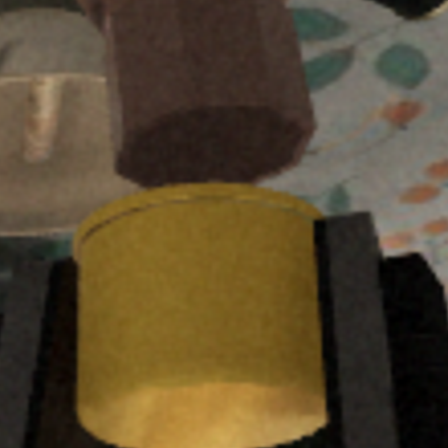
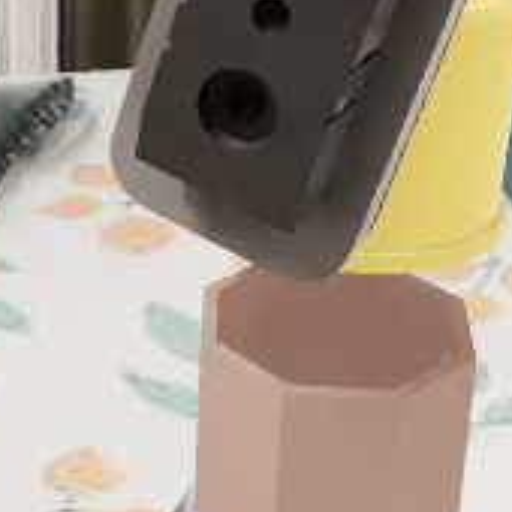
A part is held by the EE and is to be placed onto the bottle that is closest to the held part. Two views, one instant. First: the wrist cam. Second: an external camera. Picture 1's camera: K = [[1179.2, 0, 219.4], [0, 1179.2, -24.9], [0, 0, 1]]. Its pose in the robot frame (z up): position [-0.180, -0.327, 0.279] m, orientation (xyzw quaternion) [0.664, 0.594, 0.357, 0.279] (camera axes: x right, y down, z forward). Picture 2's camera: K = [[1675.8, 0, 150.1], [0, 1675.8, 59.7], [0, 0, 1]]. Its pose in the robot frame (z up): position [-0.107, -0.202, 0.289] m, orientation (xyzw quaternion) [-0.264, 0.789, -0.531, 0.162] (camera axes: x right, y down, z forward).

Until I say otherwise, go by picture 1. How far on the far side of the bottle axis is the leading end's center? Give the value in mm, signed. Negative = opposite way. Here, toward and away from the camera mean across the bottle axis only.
+3.3
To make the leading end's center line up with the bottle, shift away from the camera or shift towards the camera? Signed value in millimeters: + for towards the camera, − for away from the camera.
+3.3
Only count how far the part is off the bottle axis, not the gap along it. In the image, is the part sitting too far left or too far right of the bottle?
Left
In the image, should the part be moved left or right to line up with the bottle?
Right
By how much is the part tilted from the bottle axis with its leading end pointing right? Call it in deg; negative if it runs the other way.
+5.6
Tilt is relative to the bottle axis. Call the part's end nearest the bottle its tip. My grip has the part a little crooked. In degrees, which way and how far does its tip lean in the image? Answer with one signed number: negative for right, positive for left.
-5.6°
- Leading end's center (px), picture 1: (202, 240)
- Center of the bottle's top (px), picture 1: (215, 151)
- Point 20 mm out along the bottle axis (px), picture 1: (239, 299)
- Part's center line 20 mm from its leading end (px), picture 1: (208, 401)
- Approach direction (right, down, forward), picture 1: [-0.14, -0.80, 0.59]
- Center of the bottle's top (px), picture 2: (334, 320)
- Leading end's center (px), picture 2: (328, 197)
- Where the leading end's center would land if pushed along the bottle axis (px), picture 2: (321, 294)
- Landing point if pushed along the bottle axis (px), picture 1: (191, 167)
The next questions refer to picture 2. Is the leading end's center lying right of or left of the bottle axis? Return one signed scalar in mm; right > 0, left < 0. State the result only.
-1.4
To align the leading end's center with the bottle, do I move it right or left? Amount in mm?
Right, 1.4 mm
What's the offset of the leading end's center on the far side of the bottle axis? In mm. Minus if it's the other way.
+4.5
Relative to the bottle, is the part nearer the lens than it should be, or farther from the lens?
Farther
